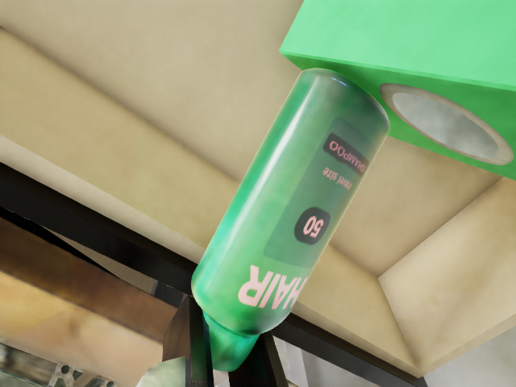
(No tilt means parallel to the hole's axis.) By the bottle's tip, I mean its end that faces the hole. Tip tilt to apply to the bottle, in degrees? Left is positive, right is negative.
-2°

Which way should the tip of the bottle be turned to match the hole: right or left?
Right

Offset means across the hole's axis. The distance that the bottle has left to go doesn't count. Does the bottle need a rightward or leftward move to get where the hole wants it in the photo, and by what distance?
Rightward, 30.2 mm

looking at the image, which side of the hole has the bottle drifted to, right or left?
left

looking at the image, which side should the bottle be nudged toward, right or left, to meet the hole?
right

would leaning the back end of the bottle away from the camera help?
yes

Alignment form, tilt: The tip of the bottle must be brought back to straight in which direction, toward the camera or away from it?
The tip must be brought back 5° toward the camera.
